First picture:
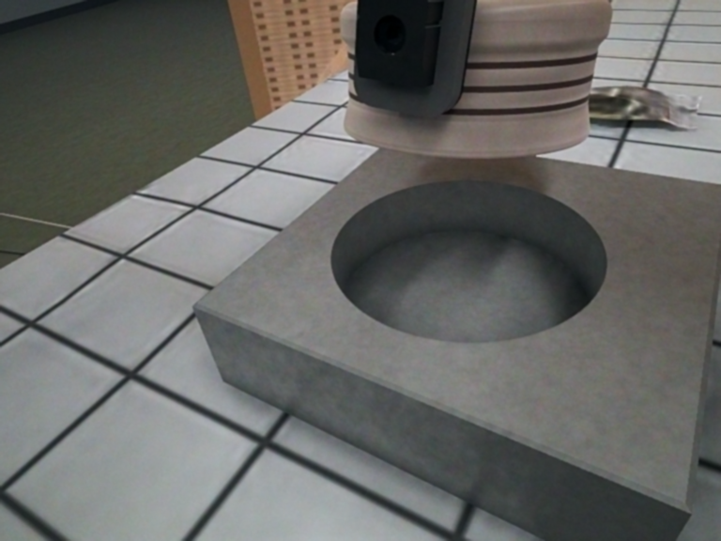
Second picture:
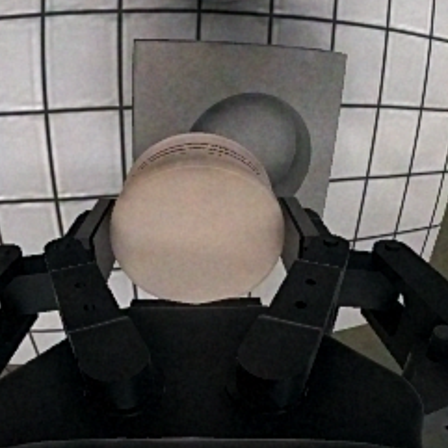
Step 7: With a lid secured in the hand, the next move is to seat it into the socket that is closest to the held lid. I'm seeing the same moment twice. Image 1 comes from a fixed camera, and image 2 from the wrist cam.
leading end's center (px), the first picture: (461, 126)
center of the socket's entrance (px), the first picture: (462, 245)
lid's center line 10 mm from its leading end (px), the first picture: (464, 88)
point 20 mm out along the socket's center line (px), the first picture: (464, 173)
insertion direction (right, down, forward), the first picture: [0.10, 0.78, 0.62]
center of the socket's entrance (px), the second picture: (249, 161)
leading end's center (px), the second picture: (197, 204)
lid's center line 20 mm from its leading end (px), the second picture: (197, 229)
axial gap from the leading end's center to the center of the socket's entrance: 18.0 mm
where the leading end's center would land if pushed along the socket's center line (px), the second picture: (190, 187)
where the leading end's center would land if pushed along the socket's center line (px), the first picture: (460, 184)
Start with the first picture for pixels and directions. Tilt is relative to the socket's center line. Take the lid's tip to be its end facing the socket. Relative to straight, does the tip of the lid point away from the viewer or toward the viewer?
toward
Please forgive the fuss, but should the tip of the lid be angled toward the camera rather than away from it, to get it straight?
No
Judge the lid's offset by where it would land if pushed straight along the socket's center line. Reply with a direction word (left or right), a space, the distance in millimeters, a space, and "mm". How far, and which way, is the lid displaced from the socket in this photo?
left 0.9 mm
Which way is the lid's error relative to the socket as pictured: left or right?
Left
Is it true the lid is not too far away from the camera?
No
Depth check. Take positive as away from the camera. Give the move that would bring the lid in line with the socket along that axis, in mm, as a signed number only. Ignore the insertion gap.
-30.6
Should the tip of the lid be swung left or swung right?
It should be swung right.
